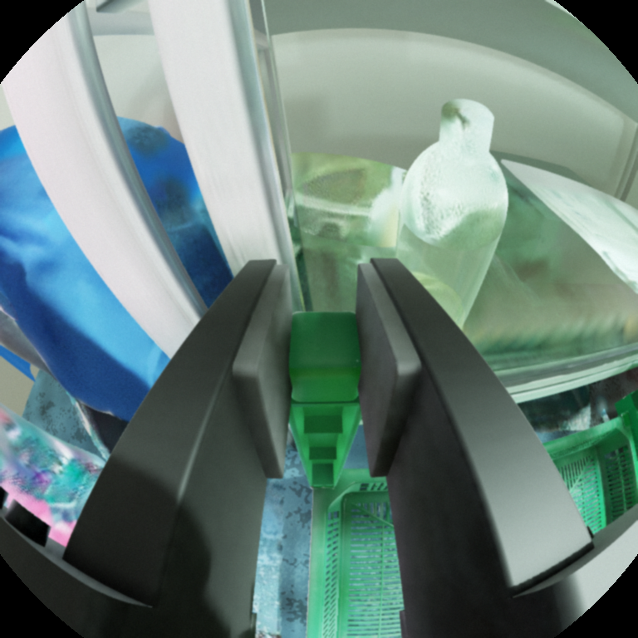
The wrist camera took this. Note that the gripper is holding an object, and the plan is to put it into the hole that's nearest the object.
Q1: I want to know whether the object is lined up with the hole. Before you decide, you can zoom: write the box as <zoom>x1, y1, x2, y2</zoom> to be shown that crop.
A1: <zoom>270, 440, 370, 540</zoom>
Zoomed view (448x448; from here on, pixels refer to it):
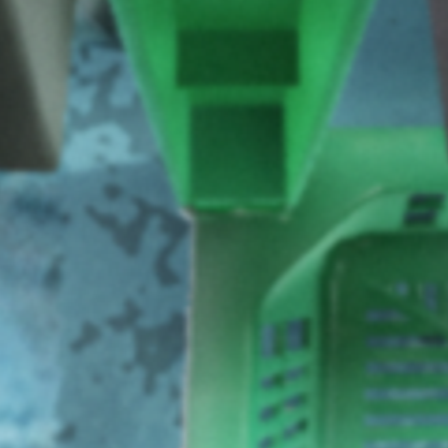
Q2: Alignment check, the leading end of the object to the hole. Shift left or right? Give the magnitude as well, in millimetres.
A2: 0.1 mm right
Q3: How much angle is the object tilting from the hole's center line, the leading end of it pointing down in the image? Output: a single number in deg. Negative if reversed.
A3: +4
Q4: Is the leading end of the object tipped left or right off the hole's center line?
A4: left
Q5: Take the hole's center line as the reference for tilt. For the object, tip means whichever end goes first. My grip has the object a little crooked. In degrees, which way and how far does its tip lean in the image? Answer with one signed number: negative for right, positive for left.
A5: 5°
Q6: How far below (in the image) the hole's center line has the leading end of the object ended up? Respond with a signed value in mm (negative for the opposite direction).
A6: -0.1
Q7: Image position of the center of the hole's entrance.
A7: (238, 166)
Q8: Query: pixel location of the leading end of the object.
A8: (236, 165)
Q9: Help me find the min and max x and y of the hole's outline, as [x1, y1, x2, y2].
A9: [189, 121, 286, 212]
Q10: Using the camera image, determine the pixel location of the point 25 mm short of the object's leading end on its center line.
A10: (237, 144)
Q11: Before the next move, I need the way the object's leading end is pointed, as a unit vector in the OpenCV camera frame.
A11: [0.01, 0.67, 0.74]
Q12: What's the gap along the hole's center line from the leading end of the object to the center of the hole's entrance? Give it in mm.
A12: Can't tell exactly when looking along the axis: about 0 to 15 mm. A side view would settle it.
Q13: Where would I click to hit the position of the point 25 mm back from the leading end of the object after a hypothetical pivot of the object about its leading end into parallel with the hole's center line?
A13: (225, 154)
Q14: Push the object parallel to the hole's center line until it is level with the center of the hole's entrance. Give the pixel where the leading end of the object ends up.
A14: (237, 166)
